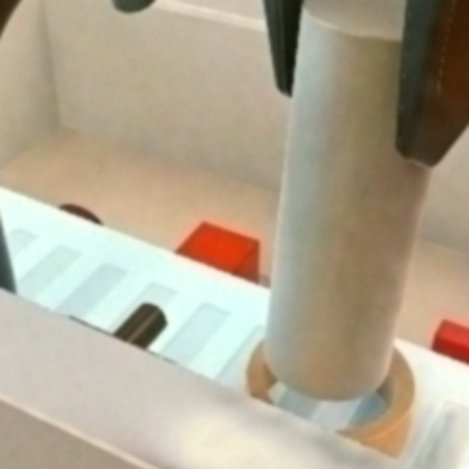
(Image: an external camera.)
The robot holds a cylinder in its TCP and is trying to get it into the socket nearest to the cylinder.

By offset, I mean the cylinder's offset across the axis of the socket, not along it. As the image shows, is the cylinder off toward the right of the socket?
No
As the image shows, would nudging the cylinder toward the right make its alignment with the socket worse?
No
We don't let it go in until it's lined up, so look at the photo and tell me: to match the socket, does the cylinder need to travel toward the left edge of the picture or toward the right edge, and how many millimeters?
Toward the right edge, 1.4 mm
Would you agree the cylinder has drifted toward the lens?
Yes
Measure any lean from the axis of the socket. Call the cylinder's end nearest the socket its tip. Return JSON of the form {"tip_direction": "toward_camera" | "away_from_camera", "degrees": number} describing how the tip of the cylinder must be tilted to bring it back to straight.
{"tip_direction": "away_from_camera", "degrees": 3}
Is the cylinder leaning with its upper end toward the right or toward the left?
Its upper end is leaning toward the right.
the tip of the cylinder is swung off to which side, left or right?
left
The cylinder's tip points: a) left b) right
a
